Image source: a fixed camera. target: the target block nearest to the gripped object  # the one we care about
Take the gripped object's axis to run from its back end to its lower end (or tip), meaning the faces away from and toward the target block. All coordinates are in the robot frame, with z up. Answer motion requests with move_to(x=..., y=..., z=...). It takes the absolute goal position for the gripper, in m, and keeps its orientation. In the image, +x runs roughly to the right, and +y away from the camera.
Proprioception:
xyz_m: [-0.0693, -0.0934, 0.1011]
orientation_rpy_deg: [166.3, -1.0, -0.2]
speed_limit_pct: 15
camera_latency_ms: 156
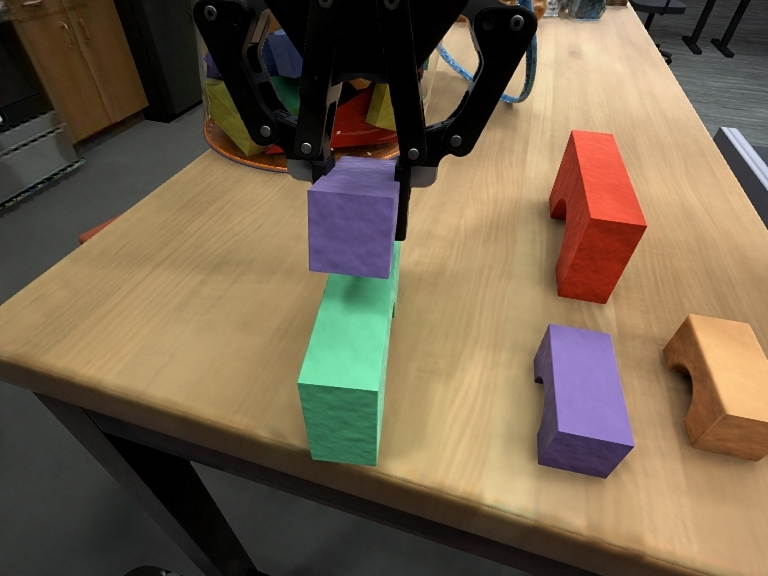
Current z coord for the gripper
0.1011 m
